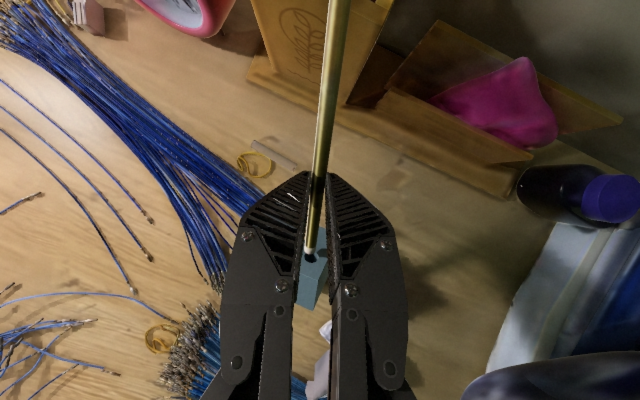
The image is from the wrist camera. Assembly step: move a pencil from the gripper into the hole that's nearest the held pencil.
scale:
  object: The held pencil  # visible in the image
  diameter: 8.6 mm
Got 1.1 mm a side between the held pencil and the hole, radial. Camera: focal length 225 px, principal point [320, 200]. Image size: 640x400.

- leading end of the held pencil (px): [309, 250]
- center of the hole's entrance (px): [311, 256]
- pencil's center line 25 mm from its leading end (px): [312, 225]
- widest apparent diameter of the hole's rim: 14 px
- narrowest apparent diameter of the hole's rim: 12 px
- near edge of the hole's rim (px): [310, 262]
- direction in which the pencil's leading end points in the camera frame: [-0.11, 0.81, 0.57]
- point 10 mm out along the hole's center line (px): [312, 248]
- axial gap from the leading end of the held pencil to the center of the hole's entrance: 5.0 mm
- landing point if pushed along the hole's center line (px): [309, 254]

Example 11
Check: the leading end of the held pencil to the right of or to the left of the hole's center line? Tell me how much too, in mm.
left, 1.7 mm

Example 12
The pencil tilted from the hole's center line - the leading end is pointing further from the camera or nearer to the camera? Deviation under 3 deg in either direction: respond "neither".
nearer

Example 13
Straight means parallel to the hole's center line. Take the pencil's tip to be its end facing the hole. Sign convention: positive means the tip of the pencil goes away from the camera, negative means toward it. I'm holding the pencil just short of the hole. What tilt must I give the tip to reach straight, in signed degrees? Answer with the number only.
4

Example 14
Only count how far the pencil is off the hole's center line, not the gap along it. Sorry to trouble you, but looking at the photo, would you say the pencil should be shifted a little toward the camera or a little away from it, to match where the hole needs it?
toward
